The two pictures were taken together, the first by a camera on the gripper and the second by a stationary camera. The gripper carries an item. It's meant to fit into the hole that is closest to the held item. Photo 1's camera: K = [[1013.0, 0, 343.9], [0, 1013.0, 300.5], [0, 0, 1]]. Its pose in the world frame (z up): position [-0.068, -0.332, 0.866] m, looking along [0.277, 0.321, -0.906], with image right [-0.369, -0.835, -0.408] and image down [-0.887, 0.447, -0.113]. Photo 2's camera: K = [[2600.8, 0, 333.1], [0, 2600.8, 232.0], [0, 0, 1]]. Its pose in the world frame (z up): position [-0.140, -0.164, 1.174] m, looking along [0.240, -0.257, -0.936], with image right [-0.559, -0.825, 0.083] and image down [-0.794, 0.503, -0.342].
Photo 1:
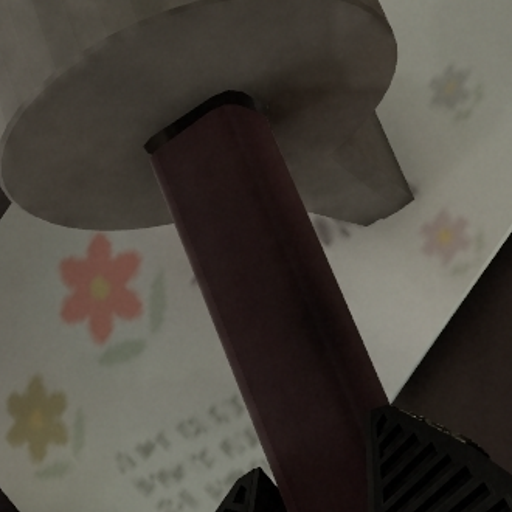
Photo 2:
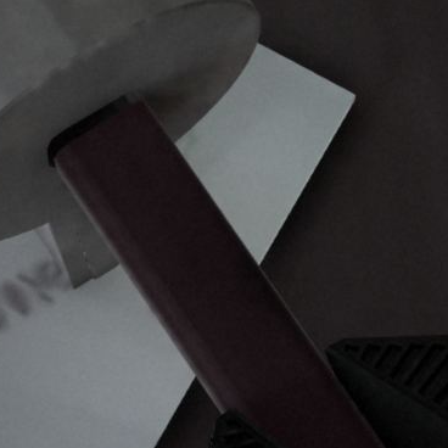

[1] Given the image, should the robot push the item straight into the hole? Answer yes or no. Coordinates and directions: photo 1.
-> No. Twist the item 5 degrees clockwise, as seen from its rear end. Then guide it straight in.
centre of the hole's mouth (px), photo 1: (207, 129)
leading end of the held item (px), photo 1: (208, 139)
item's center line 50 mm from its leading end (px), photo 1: (310, 386)
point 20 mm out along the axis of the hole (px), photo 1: (244, 222)
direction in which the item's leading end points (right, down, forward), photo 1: [-0.38, -0.89, 0.25]
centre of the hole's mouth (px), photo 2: (96, 128)
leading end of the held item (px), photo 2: (101, 137)
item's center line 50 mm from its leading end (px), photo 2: (245, 348)
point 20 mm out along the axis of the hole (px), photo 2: (152, 210)
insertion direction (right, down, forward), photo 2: [-0.56, -0.79, 0.24]
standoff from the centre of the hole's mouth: 2.3 mm
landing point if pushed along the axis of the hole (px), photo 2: (95, 127)
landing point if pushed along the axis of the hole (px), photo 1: (204, 129)
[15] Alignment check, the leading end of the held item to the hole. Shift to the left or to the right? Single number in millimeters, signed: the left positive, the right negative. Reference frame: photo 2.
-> -0.2
